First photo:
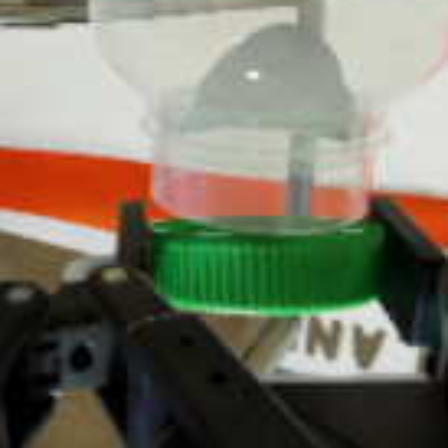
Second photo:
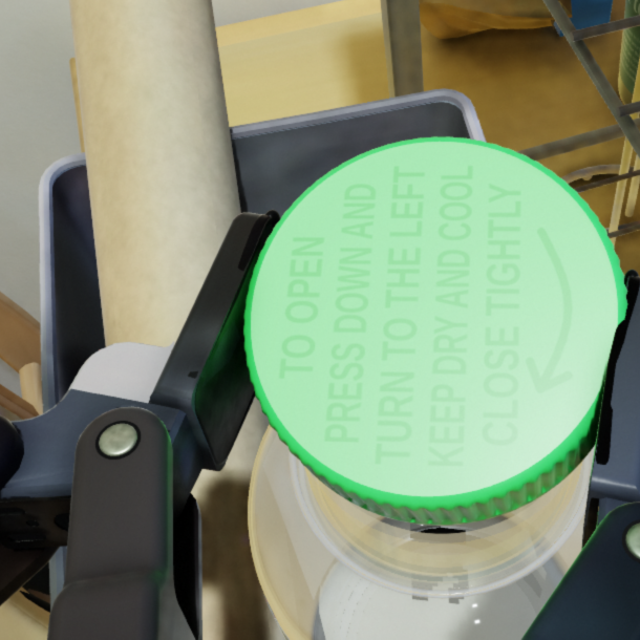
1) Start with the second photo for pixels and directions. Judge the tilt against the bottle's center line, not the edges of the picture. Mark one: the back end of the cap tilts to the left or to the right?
left
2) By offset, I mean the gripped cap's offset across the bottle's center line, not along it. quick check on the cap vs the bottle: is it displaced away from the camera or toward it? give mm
away from the camera, 5.8 mm
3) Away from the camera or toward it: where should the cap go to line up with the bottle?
Toward it
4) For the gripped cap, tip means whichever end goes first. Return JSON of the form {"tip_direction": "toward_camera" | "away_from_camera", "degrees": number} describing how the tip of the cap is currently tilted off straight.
{"tip_direction": "away_from_camera", "degrees": 16}
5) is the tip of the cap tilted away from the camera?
yes
